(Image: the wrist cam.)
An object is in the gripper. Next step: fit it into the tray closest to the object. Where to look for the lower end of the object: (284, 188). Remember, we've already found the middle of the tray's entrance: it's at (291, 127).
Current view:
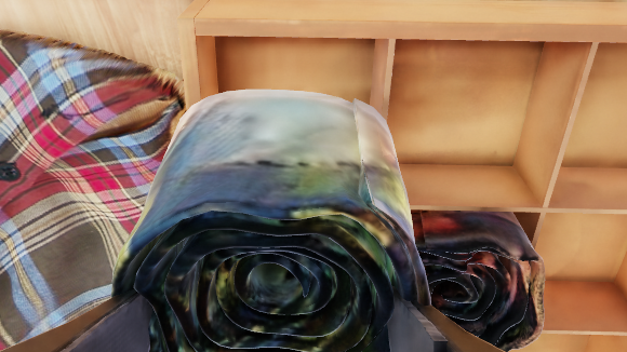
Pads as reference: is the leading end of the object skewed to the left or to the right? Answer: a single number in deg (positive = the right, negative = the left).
1
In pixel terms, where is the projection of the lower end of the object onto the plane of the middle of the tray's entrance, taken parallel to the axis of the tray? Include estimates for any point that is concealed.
(289, 127)
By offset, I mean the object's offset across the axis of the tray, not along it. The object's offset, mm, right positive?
-1.1 mm
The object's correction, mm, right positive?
1.1 mm
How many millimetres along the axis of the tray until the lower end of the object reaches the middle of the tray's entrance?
55.0 mm
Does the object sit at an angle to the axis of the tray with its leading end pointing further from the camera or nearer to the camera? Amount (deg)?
6 degrees nearer
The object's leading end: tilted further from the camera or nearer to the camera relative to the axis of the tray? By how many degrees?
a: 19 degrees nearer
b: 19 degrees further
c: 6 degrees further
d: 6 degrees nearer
d
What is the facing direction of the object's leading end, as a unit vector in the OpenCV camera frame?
[0.03, -0.60, 0.80]
